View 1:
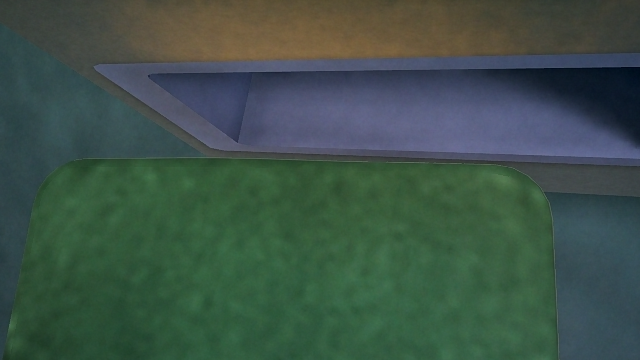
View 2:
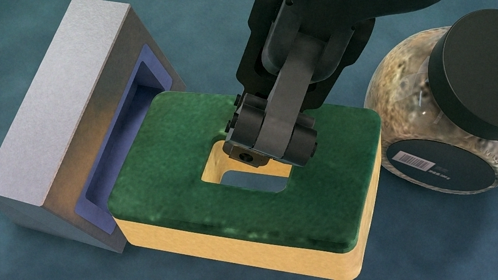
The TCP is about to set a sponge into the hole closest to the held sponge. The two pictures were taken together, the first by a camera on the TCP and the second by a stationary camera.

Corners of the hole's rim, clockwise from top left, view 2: [142, 59], [165, 90], [114, 218], [83, 197]
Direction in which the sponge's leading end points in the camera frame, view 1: [0.08, -0.96, 0.28]
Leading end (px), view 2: [139, 163]
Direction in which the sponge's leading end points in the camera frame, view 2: [-0.95, -0.11, 0.29]
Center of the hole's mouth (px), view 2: [128, 139]
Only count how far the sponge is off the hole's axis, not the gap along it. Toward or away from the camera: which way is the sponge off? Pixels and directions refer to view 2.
Toward the camera
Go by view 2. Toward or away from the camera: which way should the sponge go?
Away from the camera
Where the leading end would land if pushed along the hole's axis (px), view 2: [116, 158]
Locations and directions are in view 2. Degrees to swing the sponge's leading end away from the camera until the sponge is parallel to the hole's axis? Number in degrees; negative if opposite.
3
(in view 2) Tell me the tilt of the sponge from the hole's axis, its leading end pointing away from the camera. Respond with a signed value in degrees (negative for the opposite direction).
-3
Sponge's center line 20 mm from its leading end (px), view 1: [291, 319]
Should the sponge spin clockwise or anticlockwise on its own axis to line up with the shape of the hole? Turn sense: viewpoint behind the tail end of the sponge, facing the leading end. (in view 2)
Anticlockwise
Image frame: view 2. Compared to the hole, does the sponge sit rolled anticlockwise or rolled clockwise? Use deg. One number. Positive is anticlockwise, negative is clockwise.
-14
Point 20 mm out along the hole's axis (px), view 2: [163, 147]
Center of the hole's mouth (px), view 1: [396, 115]
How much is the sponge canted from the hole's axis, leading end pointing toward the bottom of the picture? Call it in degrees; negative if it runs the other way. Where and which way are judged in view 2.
5
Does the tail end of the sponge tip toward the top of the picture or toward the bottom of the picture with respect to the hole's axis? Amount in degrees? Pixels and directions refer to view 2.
Up, 5°
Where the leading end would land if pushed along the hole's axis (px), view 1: [317, 105]
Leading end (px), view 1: [302, 186]
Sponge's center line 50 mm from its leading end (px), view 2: [238, 176]
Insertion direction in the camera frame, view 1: [0.17, -0.95, 0.26]
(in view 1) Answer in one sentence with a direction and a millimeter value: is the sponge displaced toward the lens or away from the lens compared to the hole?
It is displaced 1.5 mm away from the lens.
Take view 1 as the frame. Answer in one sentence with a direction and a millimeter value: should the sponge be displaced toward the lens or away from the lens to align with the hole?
It should be displaced 1.5 mm toward the lens.
